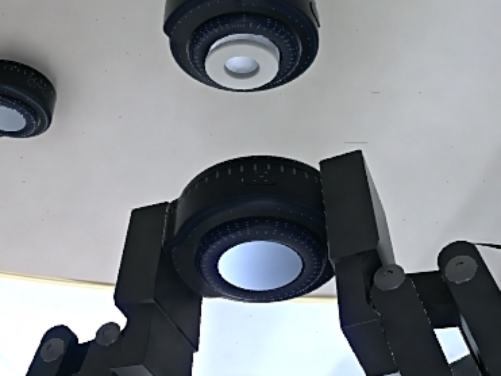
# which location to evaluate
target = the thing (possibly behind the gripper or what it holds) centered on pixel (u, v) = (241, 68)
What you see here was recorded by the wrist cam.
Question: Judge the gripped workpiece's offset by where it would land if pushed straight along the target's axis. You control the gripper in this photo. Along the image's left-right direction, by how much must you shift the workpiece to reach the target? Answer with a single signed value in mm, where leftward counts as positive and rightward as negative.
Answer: +3.0 mm
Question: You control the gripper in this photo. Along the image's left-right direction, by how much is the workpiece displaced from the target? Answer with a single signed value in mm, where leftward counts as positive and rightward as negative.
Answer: -3.0 mm
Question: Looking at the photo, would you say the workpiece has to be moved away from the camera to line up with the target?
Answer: No
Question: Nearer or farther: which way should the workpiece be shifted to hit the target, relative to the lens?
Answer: Nearer
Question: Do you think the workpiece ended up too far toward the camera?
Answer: No
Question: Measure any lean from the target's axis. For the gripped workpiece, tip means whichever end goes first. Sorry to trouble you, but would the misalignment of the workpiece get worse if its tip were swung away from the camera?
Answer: Yes
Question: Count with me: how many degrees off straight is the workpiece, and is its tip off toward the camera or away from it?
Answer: 15 degrees, away from the camera.
